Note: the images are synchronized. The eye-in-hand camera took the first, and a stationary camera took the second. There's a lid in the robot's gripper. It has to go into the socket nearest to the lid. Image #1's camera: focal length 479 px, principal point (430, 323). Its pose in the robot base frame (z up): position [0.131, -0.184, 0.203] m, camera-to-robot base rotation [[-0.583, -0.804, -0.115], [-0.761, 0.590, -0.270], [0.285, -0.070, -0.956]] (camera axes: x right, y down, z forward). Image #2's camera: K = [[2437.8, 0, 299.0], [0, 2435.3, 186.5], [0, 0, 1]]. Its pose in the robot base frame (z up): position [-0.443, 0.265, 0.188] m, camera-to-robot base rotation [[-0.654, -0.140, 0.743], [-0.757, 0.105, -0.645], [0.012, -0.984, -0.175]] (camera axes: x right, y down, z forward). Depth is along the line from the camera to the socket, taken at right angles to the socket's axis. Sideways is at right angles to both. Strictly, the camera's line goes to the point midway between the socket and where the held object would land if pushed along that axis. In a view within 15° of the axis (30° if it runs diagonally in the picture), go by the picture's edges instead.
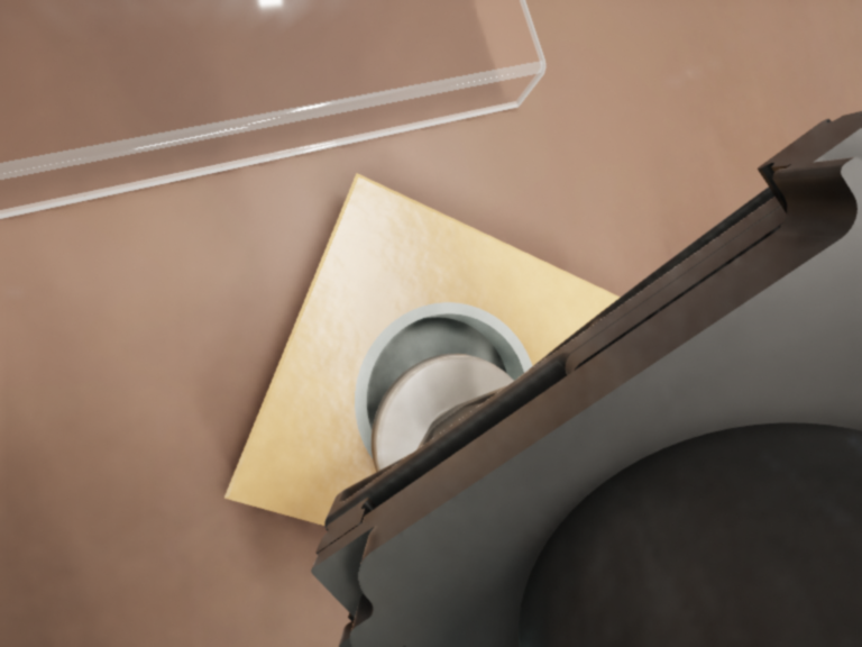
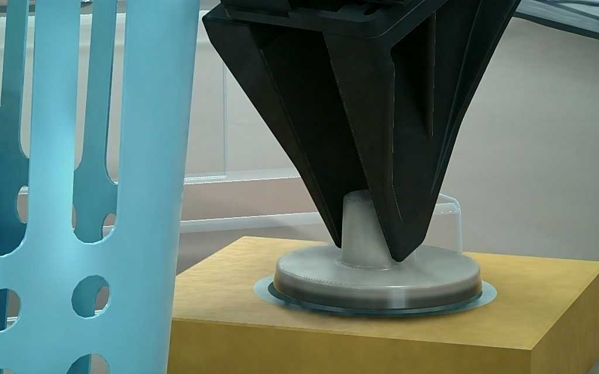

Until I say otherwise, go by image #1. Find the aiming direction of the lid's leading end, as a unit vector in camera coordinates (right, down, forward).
[-0.28, 0.05, 0.96]
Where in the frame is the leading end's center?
(453, 437)
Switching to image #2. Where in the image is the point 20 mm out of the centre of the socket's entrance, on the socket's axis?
(376, 224)
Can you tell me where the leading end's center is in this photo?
(377, 285)
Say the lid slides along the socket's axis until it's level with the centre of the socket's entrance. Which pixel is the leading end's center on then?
(377, 299)
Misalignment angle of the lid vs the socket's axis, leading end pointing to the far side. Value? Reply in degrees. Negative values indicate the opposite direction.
1
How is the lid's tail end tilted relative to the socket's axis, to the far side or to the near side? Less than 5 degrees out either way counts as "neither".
neither
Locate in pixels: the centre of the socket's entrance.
(374, 289)
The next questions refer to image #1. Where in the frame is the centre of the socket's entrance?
(451, 398)
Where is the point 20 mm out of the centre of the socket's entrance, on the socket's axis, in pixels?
(470, 402)
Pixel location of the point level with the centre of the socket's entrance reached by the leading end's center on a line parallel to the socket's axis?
(450, 435)
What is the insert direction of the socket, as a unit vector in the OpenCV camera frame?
[-0.28, 0.07, 0.96]
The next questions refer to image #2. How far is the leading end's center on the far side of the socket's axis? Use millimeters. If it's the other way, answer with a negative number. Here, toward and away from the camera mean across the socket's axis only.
-13.8
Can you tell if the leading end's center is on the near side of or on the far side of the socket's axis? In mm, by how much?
Near side, 13.8 mm
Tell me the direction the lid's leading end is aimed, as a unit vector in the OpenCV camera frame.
[-0.01, 0.98, 0.19]
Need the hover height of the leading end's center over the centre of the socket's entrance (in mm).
4.4 mm
